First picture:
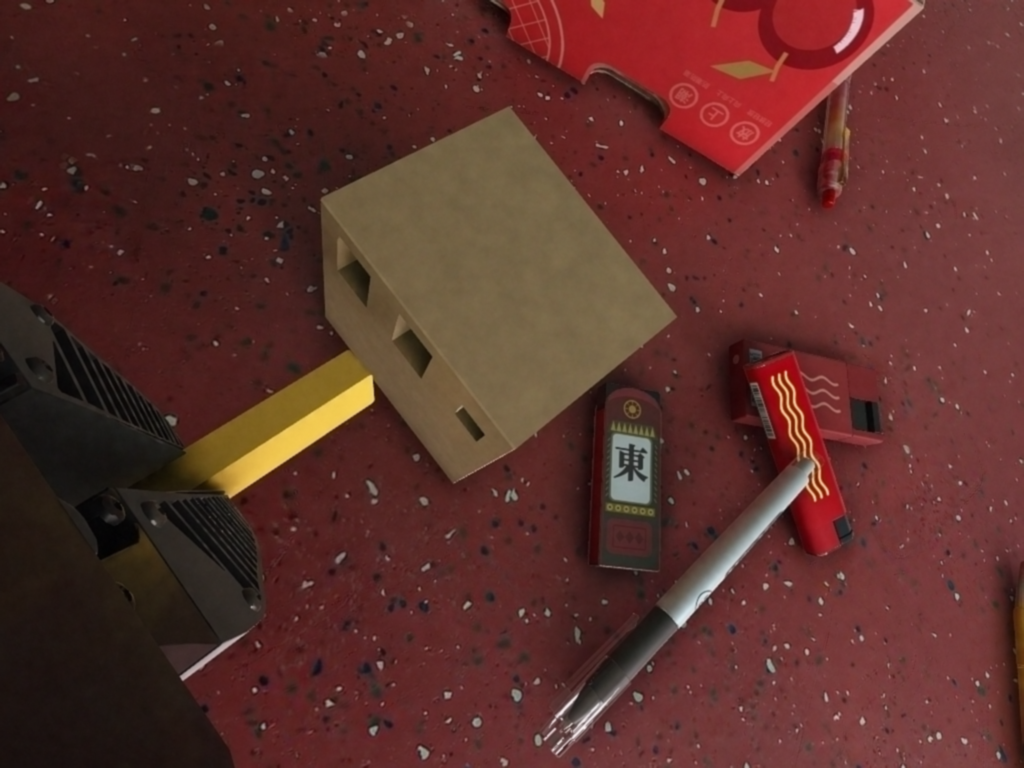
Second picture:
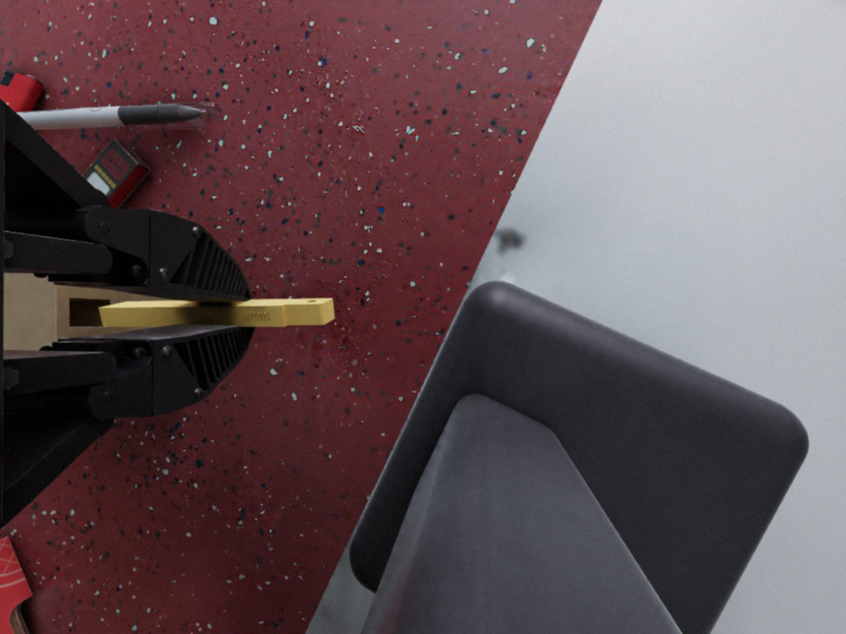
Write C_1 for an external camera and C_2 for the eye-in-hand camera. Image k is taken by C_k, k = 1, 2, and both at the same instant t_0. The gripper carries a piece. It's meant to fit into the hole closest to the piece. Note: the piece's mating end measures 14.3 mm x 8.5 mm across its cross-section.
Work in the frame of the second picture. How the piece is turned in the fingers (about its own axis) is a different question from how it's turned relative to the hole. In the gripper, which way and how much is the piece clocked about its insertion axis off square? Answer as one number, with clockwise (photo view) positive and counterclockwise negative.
-12.7°
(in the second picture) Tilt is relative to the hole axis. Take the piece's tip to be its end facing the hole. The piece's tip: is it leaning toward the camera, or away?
away
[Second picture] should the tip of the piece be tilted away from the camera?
no
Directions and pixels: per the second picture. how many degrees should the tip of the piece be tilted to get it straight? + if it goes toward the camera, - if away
+2.7°
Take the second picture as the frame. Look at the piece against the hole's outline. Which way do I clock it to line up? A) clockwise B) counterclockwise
A
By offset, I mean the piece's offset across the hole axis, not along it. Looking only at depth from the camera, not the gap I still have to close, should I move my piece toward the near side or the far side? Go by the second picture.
Toward the far side.
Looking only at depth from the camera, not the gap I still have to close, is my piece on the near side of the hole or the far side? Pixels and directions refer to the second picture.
It's on the near side.
